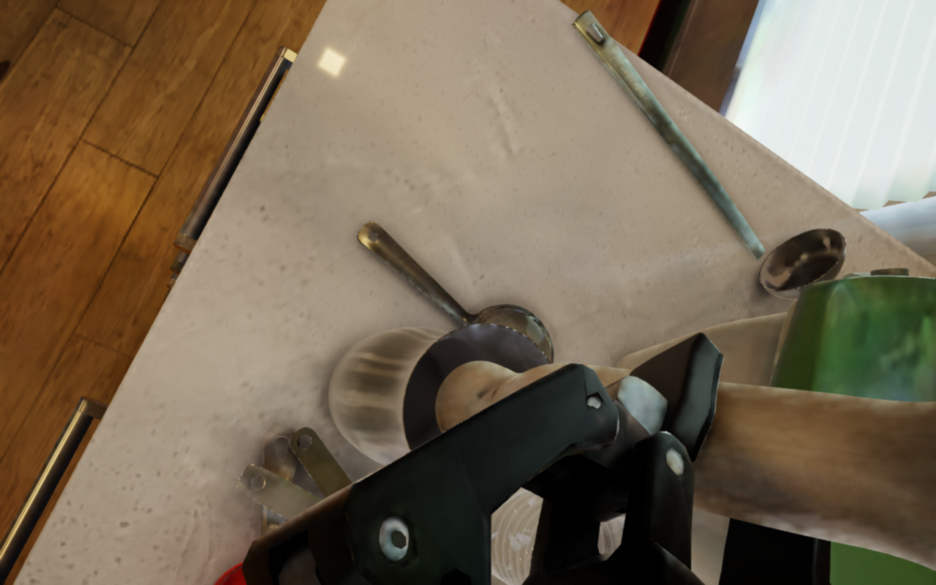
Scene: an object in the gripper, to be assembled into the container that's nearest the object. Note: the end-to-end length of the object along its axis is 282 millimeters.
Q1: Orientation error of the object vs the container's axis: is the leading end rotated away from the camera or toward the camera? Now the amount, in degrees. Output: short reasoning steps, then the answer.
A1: Leading end at (478, 407)
50 mm back along its center line: (517, 414)
If it were straight, that would be at (529, 414)
The difference has a component of 11.4 px toward the camera
At about 2.26 px/mm, that's 11.4 / 2.26 = 5.0 mm
Its back end leans asin(5.0 / 50) = 6° that way, so its leading end points away from the camera
Answer: away, 6°
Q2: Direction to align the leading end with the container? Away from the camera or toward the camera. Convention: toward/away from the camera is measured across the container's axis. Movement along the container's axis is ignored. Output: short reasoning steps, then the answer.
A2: Leading end at (478, 407), container at (485, 409)
Gap along the axis ≈ 2.9 mm
Pushed straight in, it lands at (476, 406)
Its miss has a component of 9.6 px toward the camera
Scale that way ≈ 1.98 px/mm
Offset = 9.6 / 1.98 = 4.8 mm
Answer: away
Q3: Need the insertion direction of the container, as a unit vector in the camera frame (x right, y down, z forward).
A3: [-0.39, 0.08, 0.92]
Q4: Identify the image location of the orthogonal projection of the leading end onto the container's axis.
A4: (488, 410)
